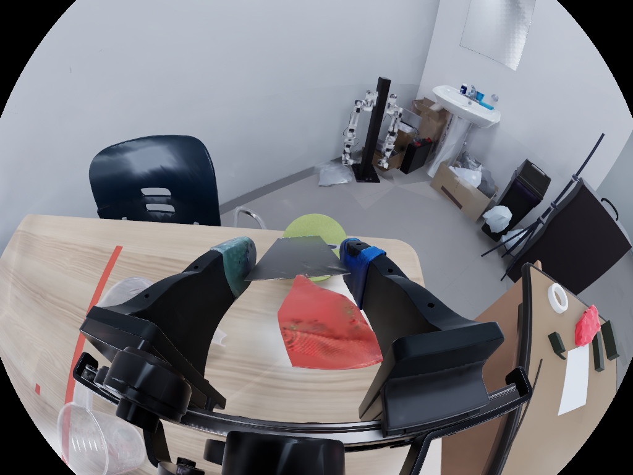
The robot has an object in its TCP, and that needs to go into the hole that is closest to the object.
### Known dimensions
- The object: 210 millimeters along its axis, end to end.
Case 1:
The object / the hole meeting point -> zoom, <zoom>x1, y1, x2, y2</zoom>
<zoom>240, 190, 370, 320</zoom>
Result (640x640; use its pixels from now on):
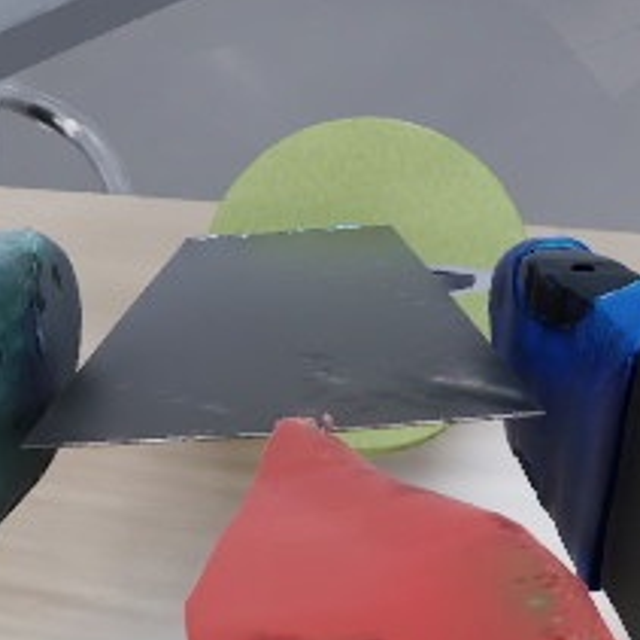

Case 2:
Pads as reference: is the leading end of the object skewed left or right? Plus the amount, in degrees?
Left, 6 degrees

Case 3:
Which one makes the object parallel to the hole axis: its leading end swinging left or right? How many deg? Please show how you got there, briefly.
Leading end at x=288, y=232
50 mm back along its center line: x=293, y=262
If it were straight, that would be at x=287, y=258
The difference has a component of 6.7 px right
At about 5.93 px/mm, that's 6.7 / 5.93 = 1.1 mm
Its tail end leans asin(1.1 / 50) = 1° that way, so its leading end points left
Final answer: Right, 1 degree

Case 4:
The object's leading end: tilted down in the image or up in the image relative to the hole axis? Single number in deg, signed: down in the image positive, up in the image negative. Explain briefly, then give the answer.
Leading end at x=288, y=232
50 mm back along its center line: x=293, y=262
If it were straight, that would be at x=287, y=258
The difference has a component of 4.7 px down in the image
At about 5.92 px/mm, that's 4.7 / 5.92 = 0.8 mm
Its tail end leans asin(0.8 / 50) = 1° that way, so its leading end points up in the image
Final answer: -1

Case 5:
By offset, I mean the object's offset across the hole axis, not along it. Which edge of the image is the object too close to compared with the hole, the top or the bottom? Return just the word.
top

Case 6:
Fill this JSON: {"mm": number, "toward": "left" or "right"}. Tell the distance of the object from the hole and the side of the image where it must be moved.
{"mm": 18.0, "toward": "right"}

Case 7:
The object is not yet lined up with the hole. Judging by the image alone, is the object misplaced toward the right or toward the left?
Toward the left

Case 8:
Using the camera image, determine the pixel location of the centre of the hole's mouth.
x=367, y=287

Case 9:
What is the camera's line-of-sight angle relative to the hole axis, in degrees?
9 degrees

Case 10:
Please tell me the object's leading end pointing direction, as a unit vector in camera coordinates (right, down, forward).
[-0.09, -0.10, 0.99]

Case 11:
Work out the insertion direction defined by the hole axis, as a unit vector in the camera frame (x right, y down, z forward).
[-0.07, -0.09, 0.99]

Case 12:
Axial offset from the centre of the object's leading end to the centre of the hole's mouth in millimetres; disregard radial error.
Unclear from nearly end-on: probably 4 to 31 mm. A look from the side would settle it.

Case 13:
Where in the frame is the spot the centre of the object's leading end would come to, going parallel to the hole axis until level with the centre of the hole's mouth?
x=288, y=226

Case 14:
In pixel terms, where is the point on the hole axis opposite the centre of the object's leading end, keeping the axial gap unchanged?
x=372, y=297
